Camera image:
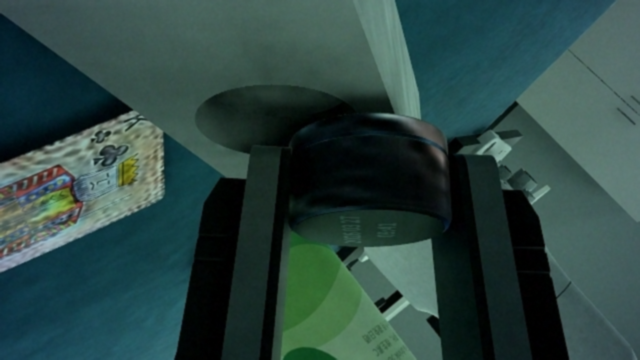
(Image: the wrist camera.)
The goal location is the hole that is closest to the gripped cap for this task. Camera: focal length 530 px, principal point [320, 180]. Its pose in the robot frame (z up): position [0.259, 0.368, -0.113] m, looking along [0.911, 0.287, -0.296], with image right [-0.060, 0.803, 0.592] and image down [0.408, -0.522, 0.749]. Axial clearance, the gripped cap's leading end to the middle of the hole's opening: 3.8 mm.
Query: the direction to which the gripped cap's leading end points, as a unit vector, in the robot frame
[-0.08, 0.59, -0.80]

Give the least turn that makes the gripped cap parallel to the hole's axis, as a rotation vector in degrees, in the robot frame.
[-1, 0, 0]

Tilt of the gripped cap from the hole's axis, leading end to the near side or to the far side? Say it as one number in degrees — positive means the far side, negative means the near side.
0

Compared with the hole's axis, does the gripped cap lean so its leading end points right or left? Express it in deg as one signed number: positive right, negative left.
1

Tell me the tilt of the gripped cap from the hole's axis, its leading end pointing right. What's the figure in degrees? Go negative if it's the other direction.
1

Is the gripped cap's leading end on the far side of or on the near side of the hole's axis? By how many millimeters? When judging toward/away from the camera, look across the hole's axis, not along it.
1.4 mm to the far side

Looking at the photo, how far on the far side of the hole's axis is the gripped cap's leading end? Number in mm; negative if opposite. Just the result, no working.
1.4

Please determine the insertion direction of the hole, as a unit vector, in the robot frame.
[-0.08, 0.58, -0.81]

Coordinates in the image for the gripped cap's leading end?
[367, 147]

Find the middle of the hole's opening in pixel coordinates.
[278, 125]

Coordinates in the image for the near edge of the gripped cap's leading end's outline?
[373, 112]

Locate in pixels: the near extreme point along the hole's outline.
[270, 84]

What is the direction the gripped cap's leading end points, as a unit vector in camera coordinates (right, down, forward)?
[0.01, -0.94, 0.34]

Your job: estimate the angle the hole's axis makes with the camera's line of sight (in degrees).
65

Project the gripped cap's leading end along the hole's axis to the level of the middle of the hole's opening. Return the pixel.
[366, 128]

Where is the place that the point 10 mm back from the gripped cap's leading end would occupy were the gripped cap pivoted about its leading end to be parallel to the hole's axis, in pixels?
[368, 199]
